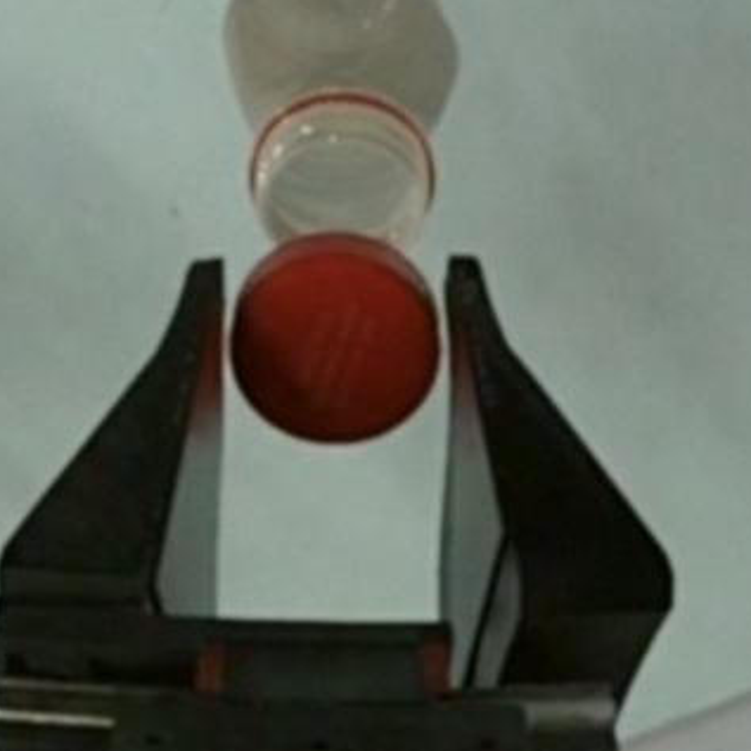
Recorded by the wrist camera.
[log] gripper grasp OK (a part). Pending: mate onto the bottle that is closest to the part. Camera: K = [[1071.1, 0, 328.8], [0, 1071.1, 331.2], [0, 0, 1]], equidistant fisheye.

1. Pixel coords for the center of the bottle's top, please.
[341, 210]
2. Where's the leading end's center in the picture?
[335, 329]
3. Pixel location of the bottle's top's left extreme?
[257, 208]
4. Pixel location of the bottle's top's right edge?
[425, 212]
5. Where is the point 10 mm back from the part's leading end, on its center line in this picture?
[334, 352]
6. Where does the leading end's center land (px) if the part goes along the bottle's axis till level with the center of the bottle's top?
[337, 250]
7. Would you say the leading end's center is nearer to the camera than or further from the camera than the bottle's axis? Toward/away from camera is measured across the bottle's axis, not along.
Further
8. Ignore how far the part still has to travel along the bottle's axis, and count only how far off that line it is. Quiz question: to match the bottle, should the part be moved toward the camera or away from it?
Toward it
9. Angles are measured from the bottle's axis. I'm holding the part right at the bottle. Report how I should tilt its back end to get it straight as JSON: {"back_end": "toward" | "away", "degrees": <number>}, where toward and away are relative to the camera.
{"back_end": "away", "degrees": 13}
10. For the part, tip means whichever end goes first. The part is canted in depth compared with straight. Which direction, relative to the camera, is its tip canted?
Away from the camera
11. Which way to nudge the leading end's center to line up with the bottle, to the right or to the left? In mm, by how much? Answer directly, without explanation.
Right, 0.7 mm
